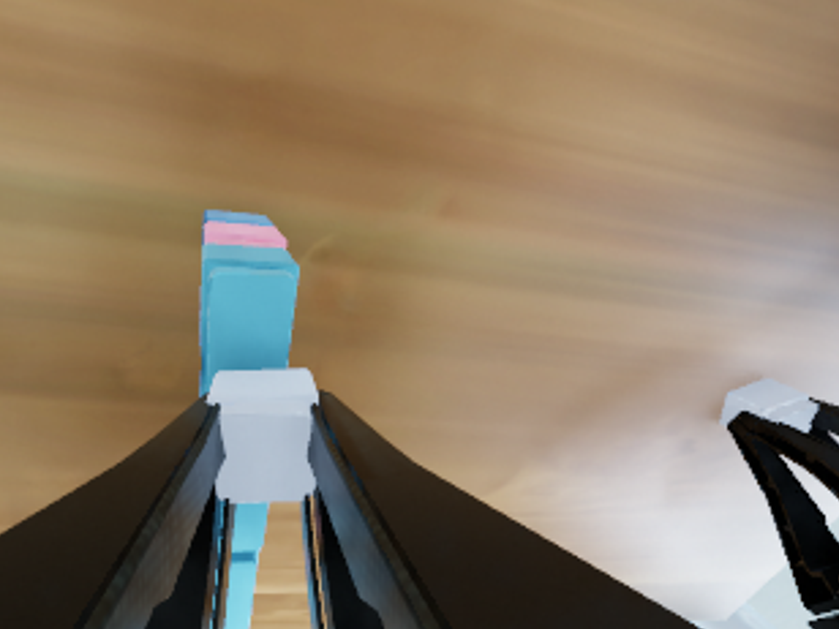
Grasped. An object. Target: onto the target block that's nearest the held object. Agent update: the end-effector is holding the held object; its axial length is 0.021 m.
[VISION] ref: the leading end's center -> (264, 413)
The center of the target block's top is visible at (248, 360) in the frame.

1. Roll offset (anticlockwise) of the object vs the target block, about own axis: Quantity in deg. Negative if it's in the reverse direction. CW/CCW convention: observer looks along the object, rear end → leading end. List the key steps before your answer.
Across its leading end, its midline runs from (218, 414) to (309, 411)
Matched to the target block, that would run from (218, 410) to (309, 416)
So it's rolled about 6° anticlockwise
So: +6
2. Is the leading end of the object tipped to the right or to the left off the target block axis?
right
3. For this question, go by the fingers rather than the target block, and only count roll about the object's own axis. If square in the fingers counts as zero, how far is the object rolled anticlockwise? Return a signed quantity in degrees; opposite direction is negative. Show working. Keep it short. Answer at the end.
Across its leading end, its midline runs from (218, 414) to (309, 411)
Square in the fingers, that would run from (218, 413) to (309, 412)
So it's rolled about 1° anticlockwise
So: +1
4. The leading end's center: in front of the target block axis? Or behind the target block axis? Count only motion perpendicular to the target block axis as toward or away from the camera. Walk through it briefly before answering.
Leading end at (264, 413), target block at (248, 360)
Gap along the axis ≈ 5.0 mm
Pushed straight on, it lands at (261, 401)
Its miss has a component of 42.2 px away from the viewer
Scale that way ≈ 3.9 px/mm
Offset = 42.2 / 3.9 = 10.8 mm
So: behind
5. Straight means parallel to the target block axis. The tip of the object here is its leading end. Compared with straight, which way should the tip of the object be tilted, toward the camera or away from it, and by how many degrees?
Toward the camera, 12°
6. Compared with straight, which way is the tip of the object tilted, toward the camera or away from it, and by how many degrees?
Away from the camera, 12°
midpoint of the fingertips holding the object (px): (264, 420)
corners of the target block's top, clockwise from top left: (209, 271), (298, 276), (279, 431), (205, 432)
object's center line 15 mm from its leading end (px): (263, 445)
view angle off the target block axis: 27 degrees
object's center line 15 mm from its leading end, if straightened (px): (274, 457)
